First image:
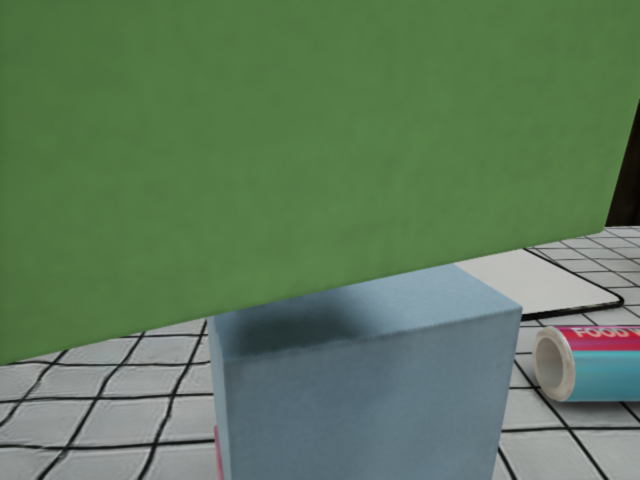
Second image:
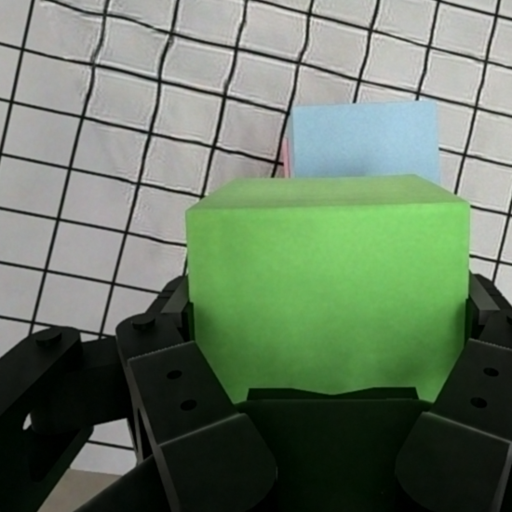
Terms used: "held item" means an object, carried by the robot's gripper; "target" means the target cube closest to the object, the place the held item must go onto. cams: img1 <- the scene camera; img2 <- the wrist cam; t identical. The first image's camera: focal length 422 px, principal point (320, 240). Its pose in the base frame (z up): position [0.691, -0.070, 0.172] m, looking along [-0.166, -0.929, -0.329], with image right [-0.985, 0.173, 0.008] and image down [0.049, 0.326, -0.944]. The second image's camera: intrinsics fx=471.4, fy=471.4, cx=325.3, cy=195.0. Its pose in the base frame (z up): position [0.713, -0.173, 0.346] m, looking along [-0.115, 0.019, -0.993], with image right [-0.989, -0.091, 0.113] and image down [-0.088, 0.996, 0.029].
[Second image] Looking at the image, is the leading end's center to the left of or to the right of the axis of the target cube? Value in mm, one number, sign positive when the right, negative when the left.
-24.0
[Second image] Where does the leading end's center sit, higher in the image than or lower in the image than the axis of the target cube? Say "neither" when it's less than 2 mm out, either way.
lower
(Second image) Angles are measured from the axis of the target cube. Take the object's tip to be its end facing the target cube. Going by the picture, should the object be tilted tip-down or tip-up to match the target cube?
tip-down
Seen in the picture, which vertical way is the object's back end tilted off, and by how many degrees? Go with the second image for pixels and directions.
Down, 7°
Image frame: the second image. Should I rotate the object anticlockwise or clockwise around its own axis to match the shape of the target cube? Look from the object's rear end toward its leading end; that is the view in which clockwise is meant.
anticlockwise
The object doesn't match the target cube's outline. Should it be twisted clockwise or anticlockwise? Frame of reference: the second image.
anticlockwise
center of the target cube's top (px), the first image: (333, 267)
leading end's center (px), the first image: (261, 191)
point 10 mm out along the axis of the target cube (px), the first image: (334, 234)
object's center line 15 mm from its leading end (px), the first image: (250, 102)
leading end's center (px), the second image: (326, 261)
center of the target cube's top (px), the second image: (369, 178)
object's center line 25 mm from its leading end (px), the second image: (328, 281)
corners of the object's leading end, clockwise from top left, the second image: (233, 177), (416, 173), (414, 339), (242, 344)
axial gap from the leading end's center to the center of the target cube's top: 30.7 mm
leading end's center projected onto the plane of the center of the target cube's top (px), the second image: (319, 250)
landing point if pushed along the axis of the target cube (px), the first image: (267, 344)
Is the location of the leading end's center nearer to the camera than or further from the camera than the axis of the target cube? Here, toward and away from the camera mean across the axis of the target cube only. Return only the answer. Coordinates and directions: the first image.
nearer
